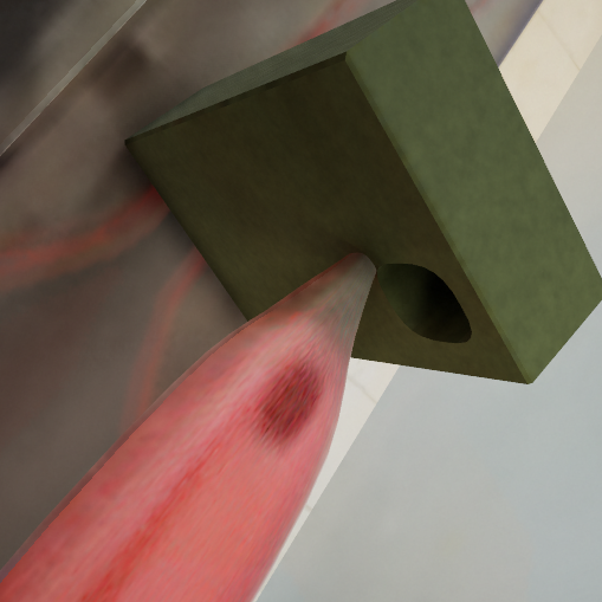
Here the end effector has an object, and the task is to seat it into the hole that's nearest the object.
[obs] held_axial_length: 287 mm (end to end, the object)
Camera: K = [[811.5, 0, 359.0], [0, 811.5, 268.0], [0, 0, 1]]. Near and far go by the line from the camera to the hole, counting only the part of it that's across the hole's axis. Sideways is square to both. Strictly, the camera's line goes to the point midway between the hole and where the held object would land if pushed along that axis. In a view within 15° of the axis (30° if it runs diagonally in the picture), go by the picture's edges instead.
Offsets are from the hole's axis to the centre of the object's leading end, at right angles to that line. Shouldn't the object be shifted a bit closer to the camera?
Yes

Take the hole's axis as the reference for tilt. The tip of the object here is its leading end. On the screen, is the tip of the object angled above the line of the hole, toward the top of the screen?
Yes

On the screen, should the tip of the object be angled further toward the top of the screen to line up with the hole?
No

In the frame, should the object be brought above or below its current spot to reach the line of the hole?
Below

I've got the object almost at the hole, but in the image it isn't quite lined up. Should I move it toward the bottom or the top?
bottom

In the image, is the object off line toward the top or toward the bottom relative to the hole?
Toward the top

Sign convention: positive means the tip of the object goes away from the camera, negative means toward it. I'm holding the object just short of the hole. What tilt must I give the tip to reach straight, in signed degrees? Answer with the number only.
-6

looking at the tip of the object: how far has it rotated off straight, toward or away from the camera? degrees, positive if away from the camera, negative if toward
+6°

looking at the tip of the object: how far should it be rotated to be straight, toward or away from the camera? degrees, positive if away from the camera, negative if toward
-6°
